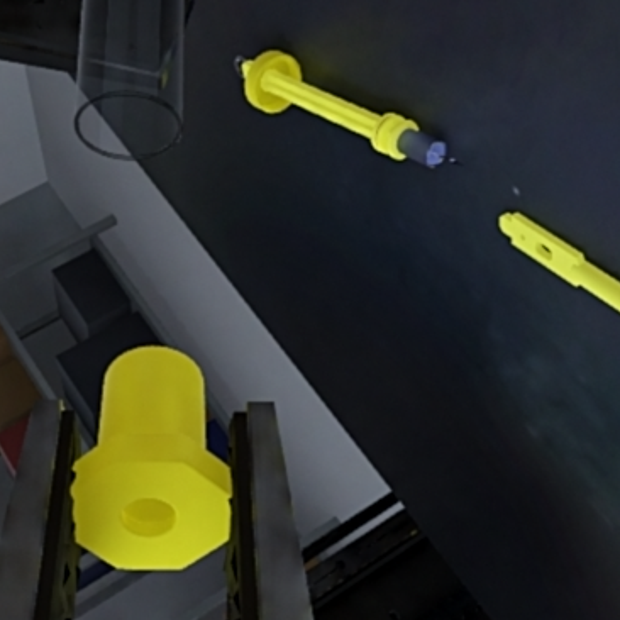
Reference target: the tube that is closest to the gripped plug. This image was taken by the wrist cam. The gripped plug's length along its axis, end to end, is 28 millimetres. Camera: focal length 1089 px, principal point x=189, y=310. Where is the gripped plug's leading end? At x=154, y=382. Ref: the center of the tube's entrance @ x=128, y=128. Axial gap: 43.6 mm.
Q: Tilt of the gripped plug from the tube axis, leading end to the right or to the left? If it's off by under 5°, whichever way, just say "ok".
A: ok
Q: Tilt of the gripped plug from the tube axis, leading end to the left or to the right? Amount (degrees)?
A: right, 1°
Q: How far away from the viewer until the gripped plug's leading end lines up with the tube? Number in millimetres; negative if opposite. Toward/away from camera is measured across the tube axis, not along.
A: -9.6
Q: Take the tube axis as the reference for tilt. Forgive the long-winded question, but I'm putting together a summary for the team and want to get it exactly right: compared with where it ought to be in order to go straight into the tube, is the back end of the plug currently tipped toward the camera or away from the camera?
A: Toward
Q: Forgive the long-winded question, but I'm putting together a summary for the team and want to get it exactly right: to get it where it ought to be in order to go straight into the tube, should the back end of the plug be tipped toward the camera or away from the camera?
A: Away
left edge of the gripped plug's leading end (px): x=104, y=380
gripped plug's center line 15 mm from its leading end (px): x=151, y=449
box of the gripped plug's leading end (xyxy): [104, 345, 203, 418]
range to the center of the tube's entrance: 19.1 cm
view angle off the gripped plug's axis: 42°
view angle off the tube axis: 52°
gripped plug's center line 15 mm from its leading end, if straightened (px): x=151, y=470
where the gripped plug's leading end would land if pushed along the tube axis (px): x=159, y=163
